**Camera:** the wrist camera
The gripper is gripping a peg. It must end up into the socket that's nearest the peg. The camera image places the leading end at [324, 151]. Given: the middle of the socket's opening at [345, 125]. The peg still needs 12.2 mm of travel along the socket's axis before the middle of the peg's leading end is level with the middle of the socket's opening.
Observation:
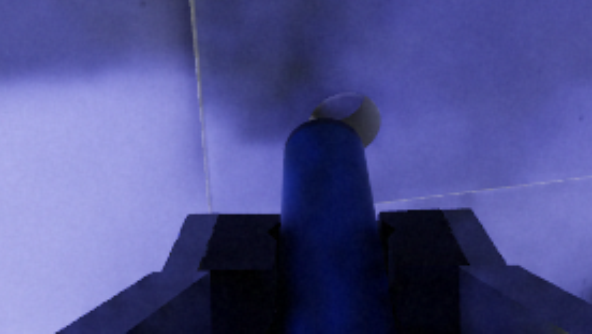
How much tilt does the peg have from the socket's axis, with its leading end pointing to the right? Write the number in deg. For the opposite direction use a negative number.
8
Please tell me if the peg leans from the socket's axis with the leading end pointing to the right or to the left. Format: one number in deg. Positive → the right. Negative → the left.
8
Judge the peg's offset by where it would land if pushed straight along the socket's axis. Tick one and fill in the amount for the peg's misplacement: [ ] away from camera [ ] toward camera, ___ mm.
Toward camera, 5.1 mm
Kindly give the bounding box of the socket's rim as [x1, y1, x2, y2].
[308, 93, 380, 156]
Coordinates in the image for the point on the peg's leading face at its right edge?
[363, 141]
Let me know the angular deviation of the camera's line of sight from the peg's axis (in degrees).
38
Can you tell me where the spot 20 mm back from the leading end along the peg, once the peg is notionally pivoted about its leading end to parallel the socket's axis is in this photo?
[345, 230]
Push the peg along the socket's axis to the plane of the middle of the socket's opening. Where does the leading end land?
[314, 115]
